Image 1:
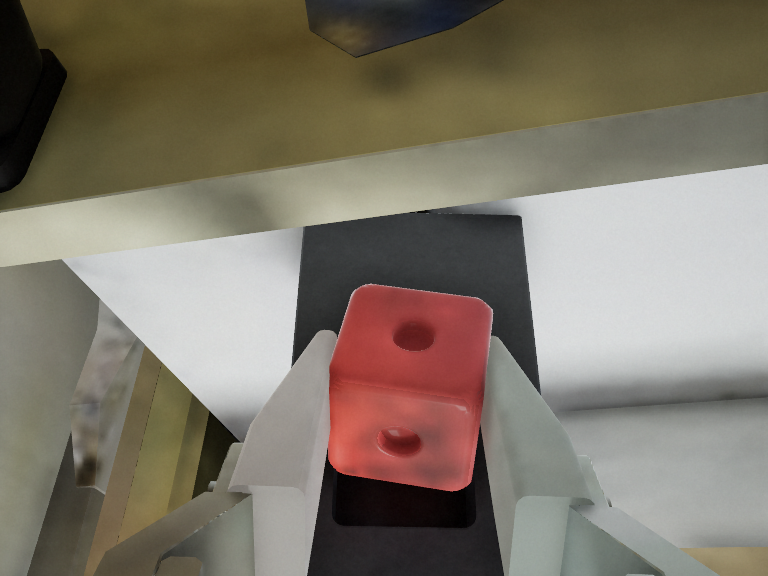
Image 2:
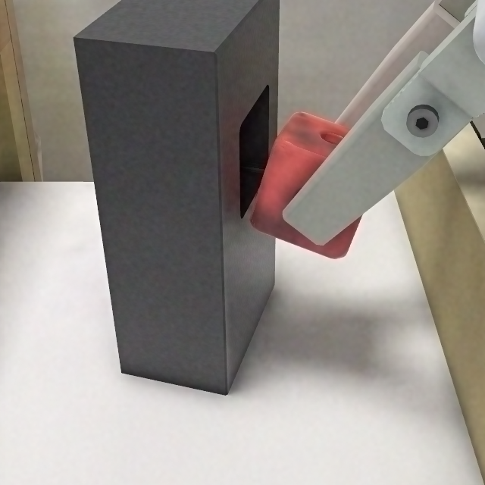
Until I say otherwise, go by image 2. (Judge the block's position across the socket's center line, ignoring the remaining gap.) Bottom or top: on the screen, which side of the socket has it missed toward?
bottom
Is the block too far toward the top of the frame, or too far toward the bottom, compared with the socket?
Too far toward the bottom
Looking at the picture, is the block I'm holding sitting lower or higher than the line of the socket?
lower
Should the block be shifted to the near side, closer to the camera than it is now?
Yes
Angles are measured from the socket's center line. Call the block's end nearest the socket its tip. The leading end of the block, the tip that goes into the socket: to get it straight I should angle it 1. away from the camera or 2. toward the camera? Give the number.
1
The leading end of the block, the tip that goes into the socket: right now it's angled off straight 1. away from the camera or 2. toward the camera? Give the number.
2
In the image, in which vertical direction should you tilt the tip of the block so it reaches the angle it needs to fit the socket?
Down
